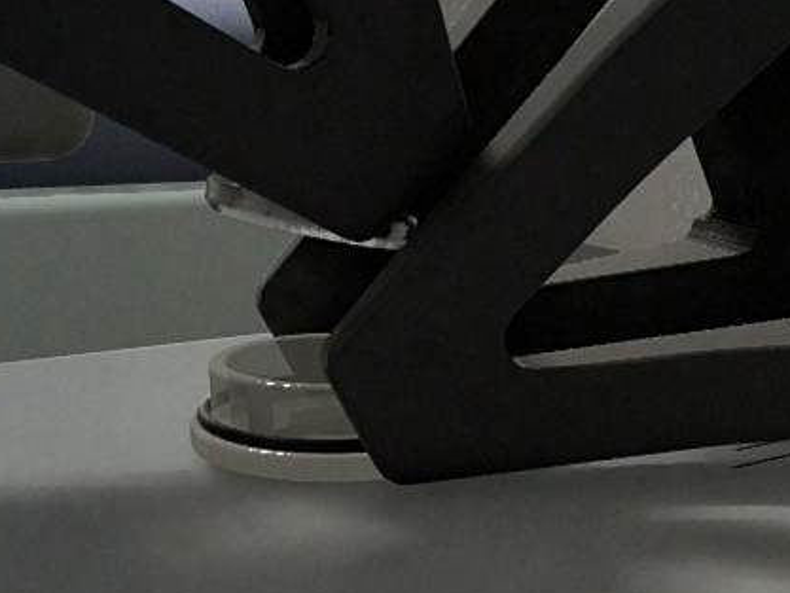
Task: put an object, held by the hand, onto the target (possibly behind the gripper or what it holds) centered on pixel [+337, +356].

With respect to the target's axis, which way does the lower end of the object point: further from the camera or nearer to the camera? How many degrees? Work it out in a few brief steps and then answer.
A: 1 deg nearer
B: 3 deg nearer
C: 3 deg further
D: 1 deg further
If it were straight, the object would be seen about 83° from end-on
It's seen about 86° from end-on
Its rear end leans 86 - 83 = 3° further from the camera, so its lower end points nearer to the camera
Final answer: B

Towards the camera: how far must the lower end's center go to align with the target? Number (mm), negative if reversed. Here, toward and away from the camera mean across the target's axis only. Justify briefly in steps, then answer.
Lower end at (309, 228), target at (337, 356)
Gap along the axis ≈ 12.7 mm
Pushed straight on, it lands at (314, 358)
Its miss has a component of 1.0 px nearer to the camera
Scale that way ≈ 2.25 px/mm
Offset = 1.0 / 2.25 = 0.4 mm
Final answer: -0.4

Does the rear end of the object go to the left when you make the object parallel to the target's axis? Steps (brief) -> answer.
Lower end at (309, 228)
10 mm back along its center line: (327, 120)
If it were straight, that would be at (305, 118)
The difference has a component of 21.5 px to the right
At about 10.82 px/mm, that's 21.5 / 10.82 = 2.0 mm
Its rear end leans asin(2.0 / 10) = 12° that way, so its lower end points to the left
Final answer: yes

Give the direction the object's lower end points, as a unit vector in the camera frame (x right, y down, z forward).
[-0.21, 0.94, 0.28]

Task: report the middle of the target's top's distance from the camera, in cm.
13.3 cm
